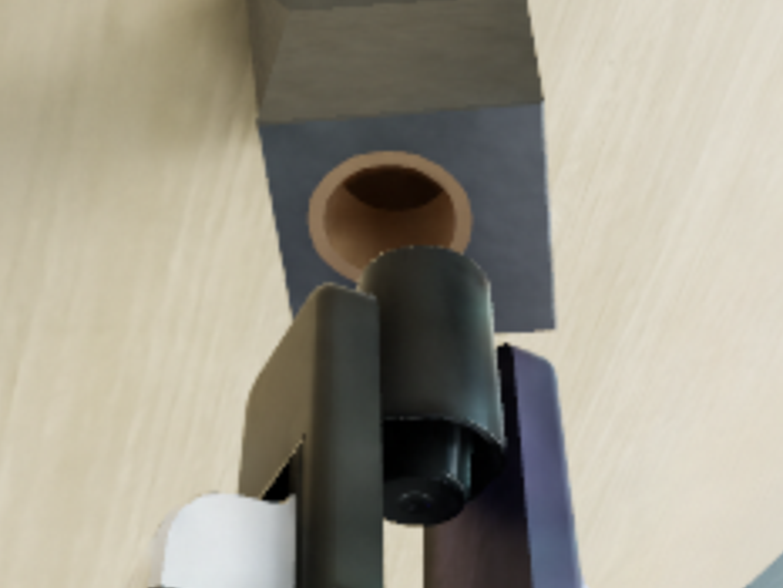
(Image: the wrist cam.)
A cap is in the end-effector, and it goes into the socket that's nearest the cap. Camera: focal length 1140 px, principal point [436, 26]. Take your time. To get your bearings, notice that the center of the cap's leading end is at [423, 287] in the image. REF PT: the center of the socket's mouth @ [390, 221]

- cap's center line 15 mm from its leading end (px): [419, 397]
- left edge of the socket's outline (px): [323, 218]
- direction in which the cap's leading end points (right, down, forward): [0.02, -0.61, 0.79]
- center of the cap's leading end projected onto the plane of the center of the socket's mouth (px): [426, 190]
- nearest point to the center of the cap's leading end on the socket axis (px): [382, 321]
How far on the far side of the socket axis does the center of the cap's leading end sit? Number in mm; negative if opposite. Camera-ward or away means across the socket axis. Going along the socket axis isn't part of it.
-5.4
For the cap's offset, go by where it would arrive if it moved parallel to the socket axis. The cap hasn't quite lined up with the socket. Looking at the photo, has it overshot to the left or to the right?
It has overshot to the right.
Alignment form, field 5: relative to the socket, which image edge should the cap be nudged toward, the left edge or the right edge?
Left edge
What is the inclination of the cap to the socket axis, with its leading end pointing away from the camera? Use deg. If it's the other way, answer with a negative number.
-13.0
